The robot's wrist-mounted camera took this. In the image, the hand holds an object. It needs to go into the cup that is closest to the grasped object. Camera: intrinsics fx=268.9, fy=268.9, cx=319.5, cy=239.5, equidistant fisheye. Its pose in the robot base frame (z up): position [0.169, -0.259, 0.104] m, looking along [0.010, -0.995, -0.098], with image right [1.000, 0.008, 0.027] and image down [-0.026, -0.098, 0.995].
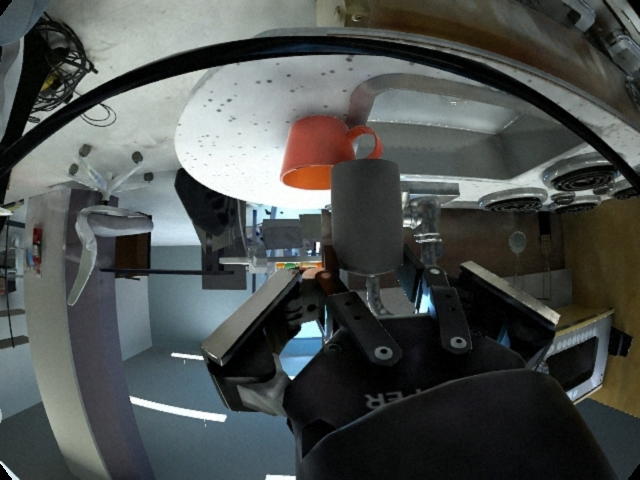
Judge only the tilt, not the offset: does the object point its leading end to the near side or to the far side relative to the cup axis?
Near side

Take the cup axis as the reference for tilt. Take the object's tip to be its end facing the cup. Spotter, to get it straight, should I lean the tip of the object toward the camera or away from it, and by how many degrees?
Away from the camera, 4°

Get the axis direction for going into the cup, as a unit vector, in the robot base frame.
[0.00, 0.00, -1.00]

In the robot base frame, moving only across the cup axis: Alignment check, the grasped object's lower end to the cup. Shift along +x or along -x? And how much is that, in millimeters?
27 mm -x

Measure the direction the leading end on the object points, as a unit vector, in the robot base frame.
[-0.01, 0.07, -1.00]

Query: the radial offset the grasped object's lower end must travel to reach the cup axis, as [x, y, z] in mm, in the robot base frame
[-27.0, -30.0, 0.0]

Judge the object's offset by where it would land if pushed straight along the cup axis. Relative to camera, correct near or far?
Far

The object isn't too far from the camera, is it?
No, it isn't.
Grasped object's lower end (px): x=364, y=169
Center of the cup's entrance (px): x=320, y=179
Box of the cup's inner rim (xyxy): [282, 166, 357, 189]
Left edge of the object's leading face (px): x=329, y=170
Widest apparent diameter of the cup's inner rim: 75 px
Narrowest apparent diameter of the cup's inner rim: 24 px
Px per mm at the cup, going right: 1.4
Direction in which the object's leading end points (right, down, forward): [-0.03, -1.00, 0.03]
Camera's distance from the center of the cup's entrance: 19.5 cm
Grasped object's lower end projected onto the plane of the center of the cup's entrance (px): x=364, y=164
